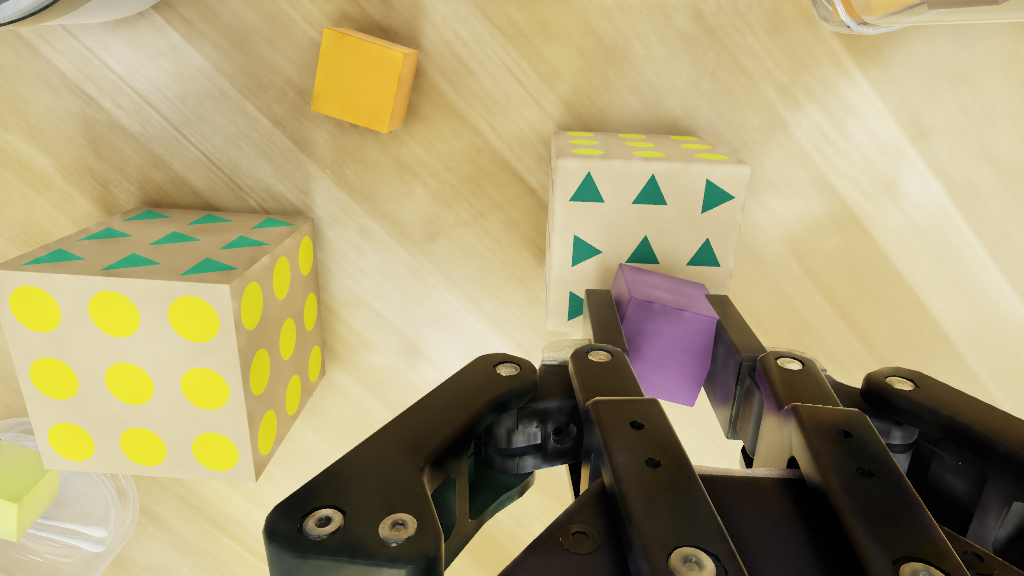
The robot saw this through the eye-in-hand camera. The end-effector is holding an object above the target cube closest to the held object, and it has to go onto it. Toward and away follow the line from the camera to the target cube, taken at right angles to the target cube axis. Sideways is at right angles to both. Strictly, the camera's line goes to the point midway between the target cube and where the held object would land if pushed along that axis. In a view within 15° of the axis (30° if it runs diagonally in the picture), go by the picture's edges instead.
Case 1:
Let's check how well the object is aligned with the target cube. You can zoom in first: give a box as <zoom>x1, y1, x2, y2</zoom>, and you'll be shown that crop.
<zoom>420, 70, 850, 500</zoom>
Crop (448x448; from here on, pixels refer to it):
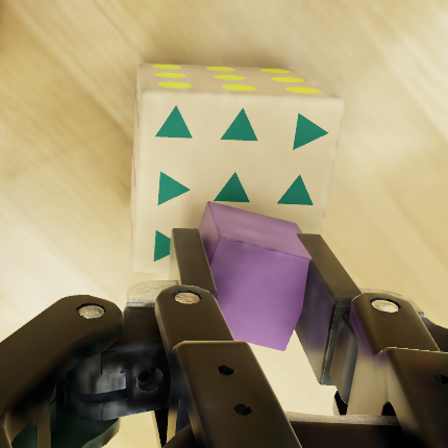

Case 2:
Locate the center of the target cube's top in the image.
(232, 191)

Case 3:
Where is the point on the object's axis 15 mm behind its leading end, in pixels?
(246, 277)

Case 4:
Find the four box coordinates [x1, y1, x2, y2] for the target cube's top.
[131, 91, 347, 282]

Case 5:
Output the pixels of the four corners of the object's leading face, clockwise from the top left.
(207, 199), (297, 222), (264, 303), (179, 282)

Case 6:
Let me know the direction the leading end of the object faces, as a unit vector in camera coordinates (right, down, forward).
[0.05, -0.37, 0.93]

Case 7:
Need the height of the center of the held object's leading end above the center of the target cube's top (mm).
7.2

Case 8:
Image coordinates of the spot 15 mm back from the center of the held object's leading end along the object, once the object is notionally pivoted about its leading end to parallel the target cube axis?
(246, 277)

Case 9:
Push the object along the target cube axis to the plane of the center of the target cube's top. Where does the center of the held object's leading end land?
(232, 242)

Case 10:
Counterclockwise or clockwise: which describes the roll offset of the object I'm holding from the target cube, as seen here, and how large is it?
Clockwise, 12°.

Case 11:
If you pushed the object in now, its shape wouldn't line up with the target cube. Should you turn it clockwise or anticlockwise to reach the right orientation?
Turn it anticlockwise.

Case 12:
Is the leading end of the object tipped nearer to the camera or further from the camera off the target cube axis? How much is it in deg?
1 degree further

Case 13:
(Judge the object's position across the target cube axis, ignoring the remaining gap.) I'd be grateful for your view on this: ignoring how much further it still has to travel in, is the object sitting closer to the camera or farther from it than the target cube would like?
farther
